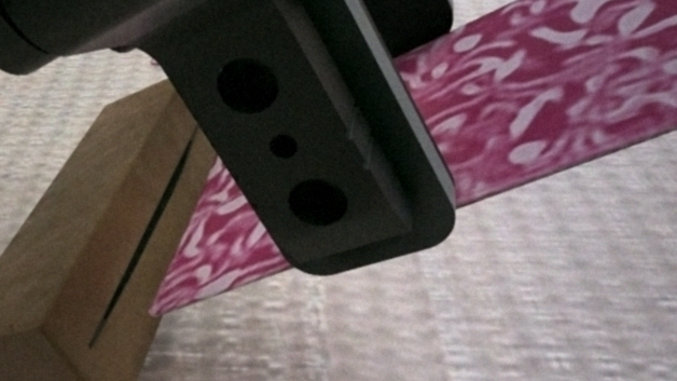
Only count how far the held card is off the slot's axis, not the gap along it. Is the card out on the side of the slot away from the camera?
Yes
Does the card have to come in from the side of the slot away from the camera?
Yes
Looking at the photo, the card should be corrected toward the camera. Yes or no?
Yes
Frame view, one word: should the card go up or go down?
up
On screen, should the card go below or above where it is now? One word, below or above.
above
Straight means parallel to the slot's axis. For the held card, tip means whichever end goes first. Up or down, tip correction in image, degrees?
Up 5°
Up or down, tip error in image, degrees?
Down 5°
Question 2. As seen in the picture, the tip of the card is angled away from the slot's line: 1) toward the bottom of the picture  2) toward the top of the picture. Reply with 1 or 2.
1
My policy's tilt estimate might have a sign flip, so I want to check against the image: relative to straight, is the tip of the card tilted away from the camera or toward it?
The tip is tilted away from the camera.
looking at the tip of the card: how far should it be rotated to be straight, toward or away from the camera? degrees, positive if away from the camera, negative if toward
-3°
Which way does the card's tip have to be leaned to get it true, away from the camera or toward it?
Toward
